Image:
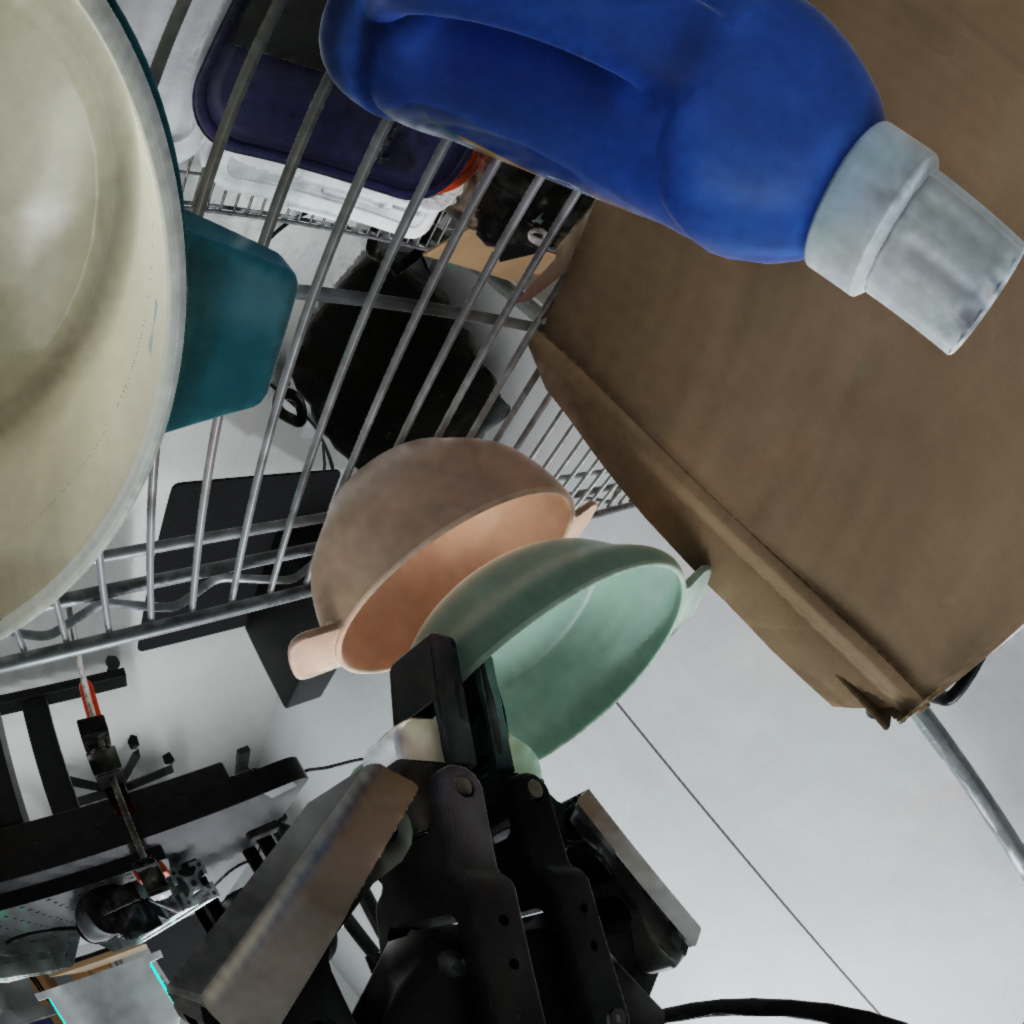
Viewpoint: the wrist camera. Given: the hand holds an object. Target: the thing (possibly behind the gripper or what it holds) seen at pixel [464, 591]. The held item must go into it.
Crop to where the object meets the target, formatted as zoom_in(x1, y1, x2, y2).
zoom_in(190, 390, 600, 800)
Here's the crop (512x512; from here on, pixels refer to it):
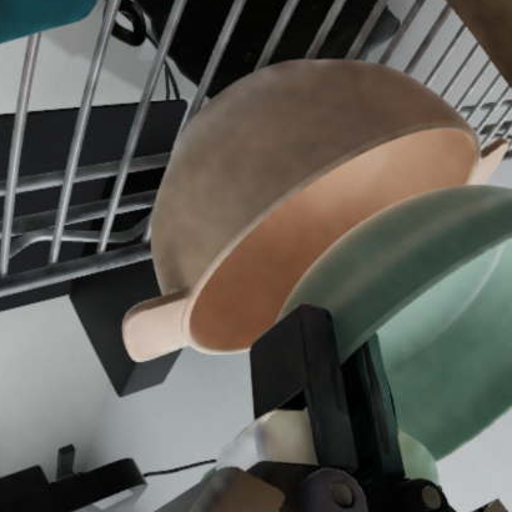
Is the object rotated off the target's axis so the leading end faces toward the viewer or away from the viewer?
Away
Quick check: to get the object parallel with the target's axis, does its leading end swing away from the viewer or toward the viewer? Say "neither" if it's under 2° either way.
Toward
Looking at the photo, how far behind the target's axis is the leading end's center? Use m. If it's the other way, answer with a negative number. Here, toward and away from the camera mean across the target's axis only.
-0.0126
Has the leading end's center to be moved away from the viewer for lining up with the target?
Yes
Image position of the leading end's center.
(390, 288)
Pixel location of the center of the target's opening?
(342, 251)
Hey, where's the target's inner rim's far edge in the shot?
(370, 286)
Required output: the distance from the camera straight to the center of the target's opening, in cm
22.4 cm
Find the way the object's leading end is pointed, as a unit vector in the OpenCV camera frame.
[-0.55, -0.57, 0.61]
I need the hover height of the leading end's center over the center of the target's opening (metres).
0.0233
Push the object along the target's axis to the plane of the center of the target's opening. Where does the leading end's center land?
(347, 231)
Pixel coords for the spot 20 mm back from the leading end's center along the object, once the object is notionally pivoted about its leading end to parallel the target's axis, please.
(429, 340)
